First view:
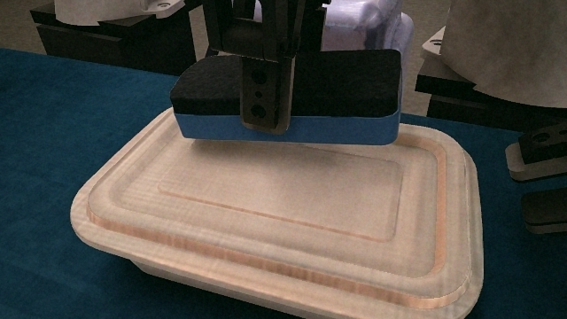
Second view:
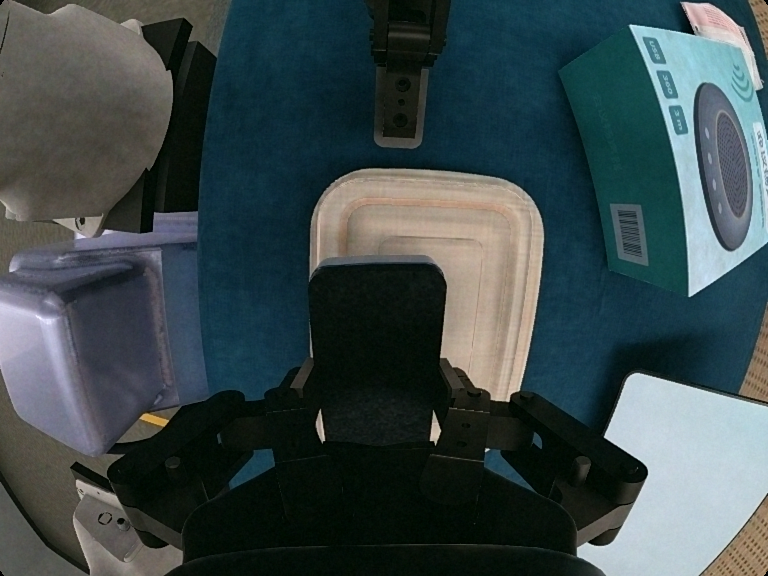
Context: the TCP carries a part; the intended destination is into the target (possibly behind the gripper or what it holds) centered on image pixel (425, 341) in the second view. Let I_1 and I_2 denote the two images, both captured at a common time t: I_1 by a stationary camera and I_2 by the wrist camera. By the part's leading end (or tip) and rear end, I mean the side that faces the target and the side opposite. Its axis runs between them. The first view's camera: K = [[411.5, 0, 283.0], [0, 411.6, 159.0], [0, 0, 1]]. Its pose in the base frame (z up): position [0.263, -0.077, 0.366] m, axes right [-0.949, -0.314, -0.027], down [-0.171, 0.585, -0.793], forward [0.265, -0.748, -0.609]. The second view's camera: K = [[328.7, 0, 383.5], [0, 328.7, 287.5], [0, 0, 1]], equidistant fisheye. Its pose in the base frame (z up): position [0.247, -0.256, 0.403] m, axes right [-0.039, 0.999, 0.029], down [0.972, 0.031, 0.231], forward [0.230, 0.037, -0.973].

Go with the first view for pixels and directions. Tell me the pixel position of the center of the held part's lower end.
(287, 114)
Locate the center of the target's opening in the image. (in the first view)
(284, 168)
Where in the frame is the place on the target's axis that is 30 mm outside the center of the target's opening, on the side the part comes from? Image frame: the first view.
(283, 116)
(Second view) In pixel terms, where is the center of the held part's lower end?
(376, 364)
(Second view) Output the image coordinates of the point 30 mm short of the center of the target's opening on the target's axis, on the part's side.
(435, 366)
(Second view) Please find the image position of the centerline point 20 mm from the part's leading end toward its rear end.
(376, 389)
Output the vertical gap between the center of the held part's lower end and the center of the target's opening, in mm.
14 mm
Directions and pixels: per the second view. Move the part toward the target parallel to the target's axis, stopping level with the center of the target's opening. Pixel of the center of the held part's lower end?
(376, 353)
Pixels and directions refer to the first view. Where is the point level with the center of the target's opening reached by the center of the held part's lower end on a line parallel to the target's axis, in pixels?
(287, 137)
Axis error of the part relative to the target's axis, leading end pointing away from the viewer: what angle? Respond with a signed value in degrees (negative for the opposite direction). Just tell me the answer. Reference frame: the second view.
-7
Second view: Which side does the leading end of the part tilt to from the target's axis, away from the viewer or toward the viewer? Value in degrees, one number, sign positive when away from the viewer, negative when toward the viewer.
-7
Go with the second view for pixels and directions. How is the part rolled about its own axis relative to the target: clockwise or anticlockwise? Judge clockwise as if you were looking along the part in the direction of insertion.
anticlockwise
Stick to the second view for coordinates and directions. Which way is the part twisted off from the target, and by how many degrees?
Counterclockwise, 2°
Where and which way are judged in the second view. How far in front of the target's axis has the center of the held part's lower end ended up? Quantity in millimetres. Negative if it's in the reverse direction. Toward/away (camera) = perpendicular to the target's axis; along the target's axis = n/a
-1
